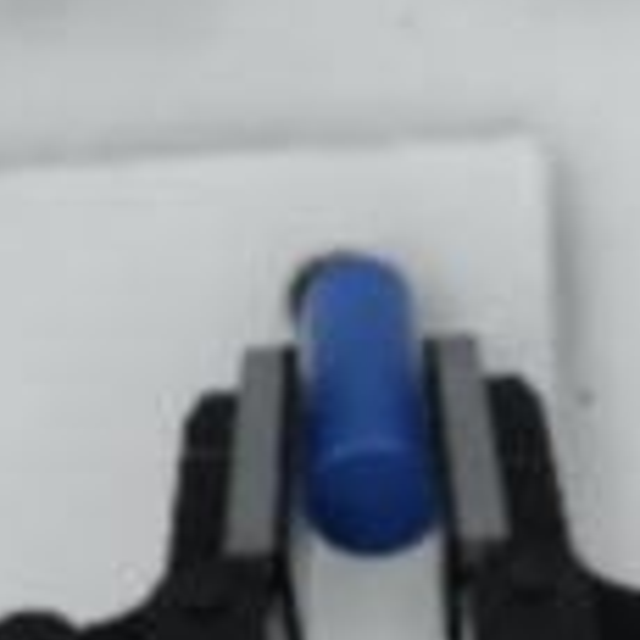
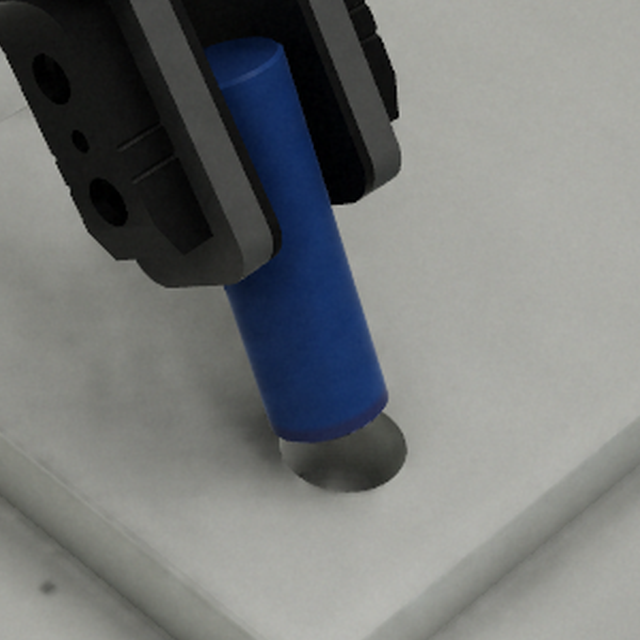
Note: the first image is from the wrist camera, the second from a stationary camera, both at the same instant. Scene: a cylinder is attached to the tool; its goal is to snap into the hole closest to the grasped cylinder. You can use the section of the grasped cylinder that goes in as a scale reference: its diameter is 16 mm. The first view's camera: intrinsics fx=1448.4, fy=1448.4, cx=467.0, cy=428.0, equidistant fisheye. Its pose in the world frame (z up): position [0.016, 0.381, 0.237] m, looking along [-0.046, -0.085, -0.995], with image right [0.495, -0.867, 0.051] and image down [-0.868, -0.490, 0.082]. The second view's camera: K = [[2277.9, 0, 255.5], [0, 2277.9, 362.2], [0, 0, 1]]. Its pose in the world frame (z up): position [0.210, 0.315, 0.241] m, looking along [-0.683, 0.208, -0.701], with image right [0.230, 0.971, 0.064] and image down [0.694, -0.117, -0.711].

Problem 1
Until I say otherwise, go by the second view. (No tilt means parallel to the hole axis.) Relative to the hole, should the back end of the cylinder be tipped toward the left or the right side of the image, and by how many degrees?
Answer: Toward the right side, 22 degrees
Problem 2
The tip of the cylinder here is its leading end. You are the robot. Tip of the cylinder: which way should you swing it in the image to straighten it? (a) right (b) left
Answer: b
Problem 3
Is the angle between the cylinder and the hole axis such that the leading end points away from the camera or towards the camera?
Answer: Towards
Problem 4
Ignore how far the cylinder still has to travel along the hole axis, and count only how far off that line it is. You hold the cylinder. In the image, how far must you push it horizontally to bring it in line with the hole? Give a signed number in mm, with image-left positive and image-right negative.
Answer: -2.2 mm
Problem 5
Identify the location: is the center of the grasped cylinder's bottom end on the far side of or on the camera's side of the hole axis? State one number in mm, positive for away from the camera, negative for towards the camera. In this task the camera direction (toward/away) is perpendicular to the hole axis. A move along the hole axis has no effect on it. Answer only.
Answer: -2.1
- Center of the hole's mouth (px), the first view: [340, 304]
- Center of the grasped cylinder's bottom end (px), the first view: [359, 306]
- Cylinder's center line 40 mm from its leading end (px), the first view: [368, 456]
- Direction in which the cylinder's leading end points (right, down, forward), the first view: [-0.09, -0.52, 0.85]
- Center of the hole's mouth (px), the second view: [343, 444]
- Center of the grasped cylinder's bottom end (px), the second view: [330, 412]
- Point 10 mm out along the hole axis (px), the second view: [350, 391]
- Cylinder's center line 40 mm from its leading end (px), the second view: [243, 136]
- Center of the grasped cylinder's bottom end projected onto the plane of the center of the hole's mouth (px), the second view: [325, 453]
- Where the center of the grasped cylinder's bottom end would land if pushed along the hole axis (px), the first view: [360, 306]
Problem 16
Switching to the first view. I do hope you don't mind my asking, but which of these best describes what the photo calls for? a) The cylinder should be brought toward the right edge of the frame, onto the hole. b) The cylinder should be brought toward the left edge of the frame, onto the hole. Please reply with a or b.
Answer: b
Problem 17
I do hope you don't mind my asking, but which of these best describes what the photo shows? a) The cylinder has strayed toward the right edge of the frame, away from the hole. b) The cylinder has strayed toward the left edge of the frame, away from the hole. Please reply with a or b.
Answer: a
